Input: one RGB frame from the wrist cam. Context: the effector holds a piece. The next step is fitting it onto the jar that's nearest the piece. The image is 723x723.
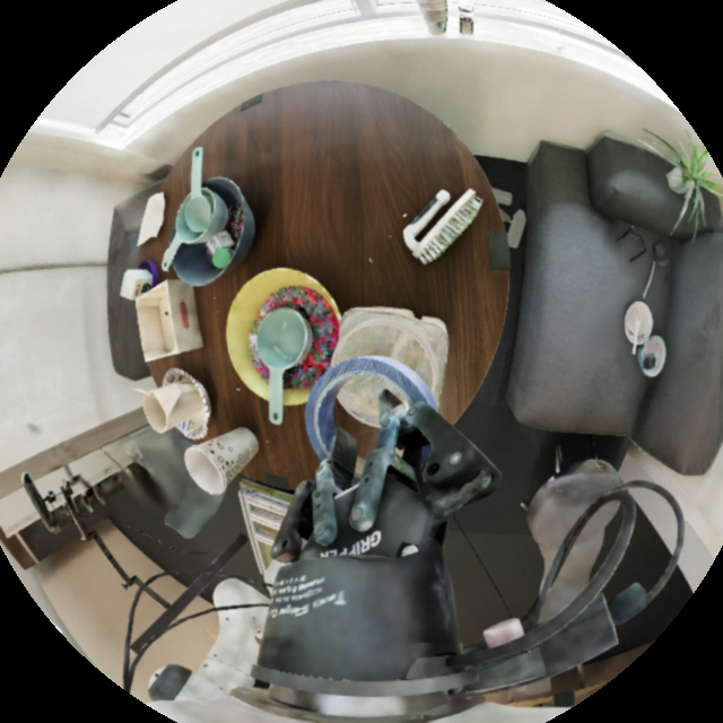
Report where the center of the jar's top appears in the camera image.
(380, 377)

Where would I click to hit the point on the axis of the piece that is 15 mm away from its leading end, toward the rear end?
(369, 423)

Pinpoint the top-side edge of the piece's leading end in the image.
(379, 355)

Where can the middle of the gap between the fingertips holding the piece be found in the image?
(367, 416)

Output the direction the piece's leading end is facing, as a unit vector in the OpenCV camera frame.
[0.37, -0.08, 0.92]

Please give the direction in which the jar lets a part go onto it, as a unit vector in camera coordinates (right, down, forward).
[0.28, -0.20, 0.94]

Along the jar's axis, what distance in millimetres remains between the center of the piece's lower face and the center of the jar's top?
Hard to tell from this far: about 0 to 18 mm. A closer look would settle it.

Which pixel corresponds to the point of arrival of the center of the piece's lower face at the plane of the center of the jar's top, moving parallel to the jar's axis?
(379, 412)

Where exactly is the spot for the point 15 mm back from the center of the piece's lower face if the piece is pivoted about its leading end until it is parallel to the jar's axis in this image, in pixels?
(371, 426)

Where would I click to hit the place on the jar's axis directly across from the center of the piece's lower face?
(377, 382)

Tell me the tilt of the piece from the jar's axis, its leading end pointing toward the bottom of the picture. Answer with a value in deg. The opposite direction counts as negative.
6

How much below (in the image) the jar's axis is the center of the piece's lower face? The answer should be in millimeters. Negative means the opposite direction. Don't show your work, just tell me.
29.7

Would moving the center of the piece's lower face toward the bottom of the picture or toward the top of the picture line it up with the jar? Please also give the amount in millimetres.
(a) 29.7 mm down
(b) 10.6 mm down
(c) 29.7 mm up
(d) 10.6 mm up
c

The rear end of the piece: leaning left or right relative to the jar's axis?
Left
